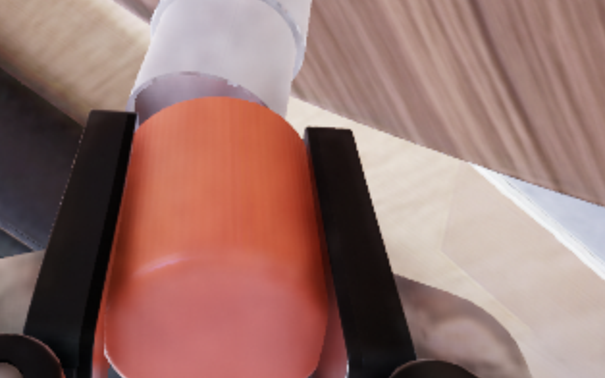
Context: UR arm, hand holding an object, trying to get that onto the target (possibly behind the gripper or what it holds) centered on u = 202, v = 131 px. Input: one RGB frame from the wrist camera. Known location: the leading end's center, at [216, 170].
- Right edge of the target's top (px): [280, 152]
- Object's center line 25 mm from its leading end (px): [216, 336]
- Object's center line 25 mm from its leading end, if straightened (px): [173, 348]
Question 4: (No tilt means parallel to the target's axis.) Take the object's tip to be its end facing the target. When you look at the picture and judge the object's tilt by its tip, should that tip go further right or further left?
The tip should go further right.
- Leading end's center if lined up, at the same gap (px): [195, 156]
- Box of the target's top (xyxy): [124, 71, 281, 184]
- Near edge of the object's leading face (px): [232, 96]
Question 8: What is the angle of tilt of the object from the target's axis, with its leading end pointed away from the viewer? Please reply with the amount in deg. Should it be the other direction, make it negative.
9
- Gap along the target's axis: 4.7 mm
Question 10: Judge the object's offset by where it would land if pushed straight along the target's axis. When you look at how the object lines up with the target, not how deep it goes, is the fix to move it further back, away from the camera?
No
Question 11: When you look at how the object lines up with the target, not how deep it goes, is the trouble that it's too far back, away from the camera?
Yes
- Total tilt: 13°
